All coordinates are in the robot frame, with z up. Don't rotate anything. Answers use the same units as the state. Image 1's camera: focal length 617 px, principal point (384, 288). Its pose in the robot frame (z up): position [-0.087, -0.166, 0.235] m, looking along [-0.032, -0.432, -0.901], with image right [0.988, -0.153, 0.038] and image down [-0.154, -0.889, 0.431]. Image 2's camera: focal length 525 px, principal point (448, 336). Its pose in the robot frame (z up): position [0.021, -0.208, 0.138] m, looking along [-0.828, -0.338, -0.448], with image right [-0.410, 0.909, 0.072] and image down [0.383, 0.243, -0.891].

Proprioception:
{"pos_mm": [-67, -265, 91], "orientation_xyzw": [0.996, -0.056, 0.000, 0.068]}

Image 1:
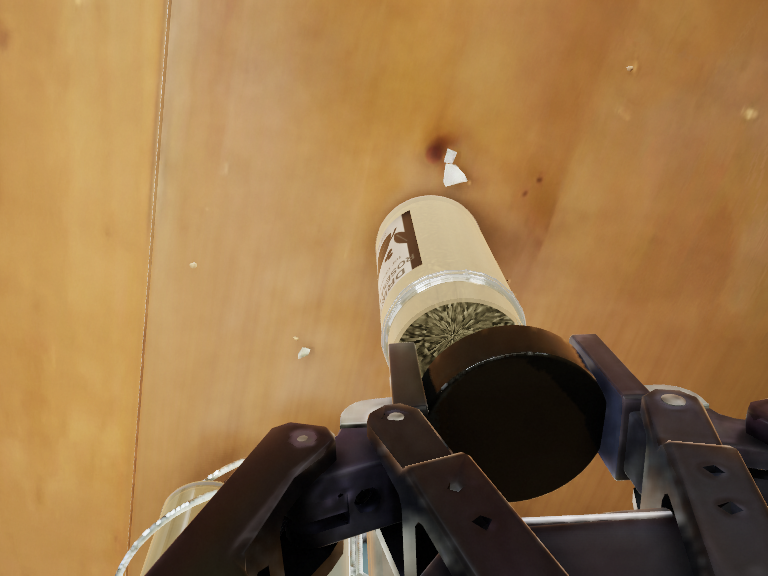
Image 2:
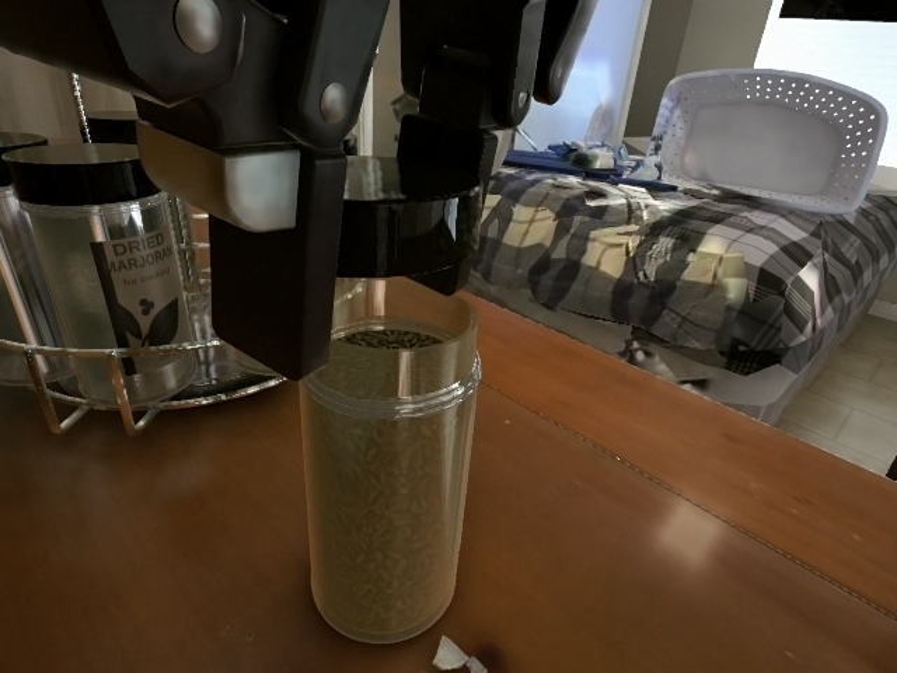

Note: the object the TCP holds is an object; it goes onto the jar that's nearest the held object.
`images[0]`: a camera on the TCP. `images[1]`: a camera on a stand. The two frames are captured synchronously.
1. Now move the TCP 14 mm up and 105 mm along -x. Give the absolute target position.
[-172, -265, 105]

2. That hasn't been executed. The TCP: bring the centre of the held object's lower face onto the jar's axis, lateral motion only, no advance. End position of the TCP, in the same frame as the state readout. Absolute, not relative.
[-75, -263, 91]
